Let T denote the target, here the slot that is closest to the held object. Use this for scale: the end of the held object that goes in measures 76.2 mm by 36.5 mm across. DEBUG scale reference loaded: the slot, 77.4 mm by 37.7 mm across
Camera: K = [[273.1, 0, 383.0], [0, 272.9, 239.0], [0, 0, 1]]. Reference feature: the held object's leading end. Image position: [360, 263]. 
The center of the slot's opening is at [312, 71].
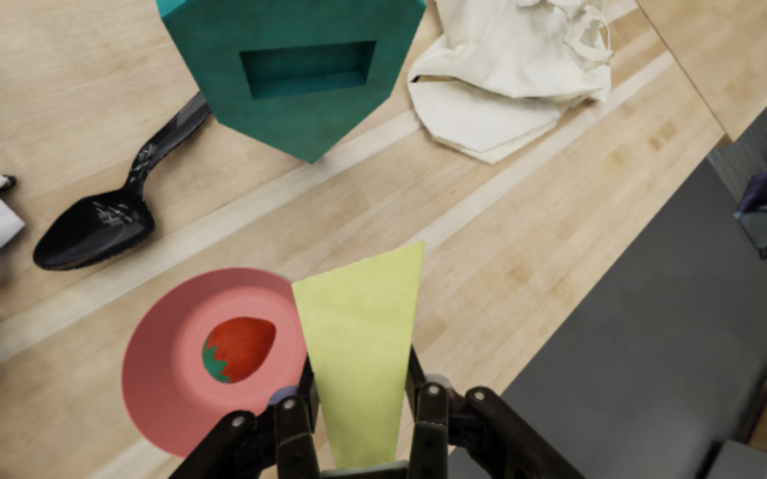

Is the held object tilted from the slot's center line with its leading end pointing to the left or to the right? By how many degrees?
Right, 1°

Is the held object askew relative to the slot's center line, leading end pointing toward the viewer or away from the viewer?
Away

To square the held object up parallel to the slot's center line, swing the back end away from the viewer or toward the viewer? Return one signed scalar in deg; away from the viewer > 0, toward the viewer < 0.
3

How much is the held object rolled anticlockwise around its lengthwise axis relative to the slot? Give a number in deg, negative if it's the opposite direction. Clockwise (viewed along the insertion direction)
11

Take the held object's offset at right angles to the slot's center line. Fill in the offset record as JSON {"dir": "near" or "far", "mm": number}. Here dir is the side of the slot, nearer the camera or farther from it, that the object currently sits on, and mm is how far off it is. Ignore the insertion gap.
{"dir": "far", "mm": 7.6}

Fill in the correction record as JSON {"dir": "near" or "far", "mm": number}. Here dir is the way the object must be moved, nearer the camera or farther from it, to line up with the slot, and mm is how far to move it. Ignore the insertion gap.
{"dir": "near", "mm": 7.6}
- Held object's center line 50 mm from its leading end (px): [387, 345]
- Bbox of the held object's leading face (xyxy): [290, 239, 424, 283]
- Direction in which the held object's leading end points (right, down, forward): [-0.32, -0.94, 0.13]
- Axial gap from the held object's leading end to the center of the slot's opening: 121.7 mm
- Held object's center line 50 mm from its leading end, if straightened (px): [387, 344]
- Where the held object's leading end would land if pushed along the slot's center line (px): [299, 84]
